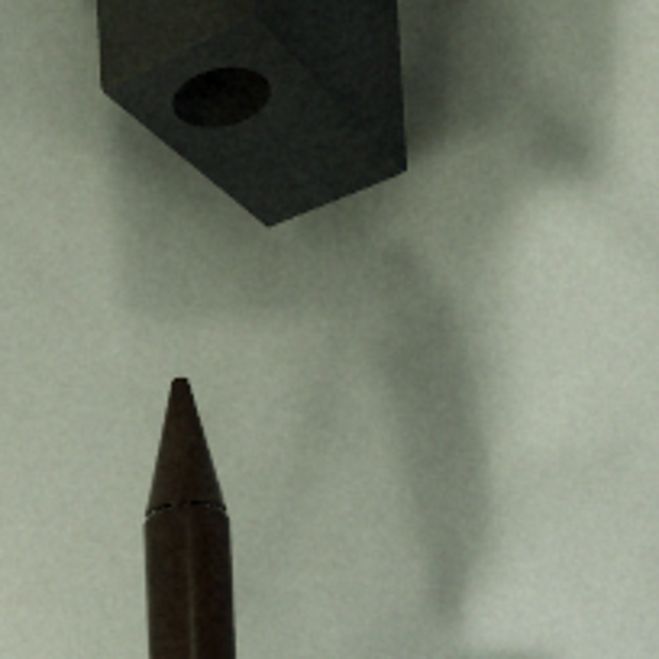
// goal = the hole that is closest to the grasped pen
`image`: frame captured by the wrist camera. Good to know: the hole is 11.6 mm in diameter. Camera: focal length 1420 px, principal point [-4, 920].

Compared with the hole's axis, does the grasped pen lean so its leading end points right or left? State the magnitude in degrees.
0°
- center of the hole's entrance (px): [221, 98]
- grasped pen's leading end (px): [179, 379]
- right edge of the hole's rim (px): [270, 91]
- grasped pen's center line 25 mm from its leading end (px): [189, 588]
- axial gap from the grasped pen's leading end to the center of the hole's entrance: 34 mm
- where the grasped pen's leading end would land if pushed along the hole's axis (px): [165, 102]
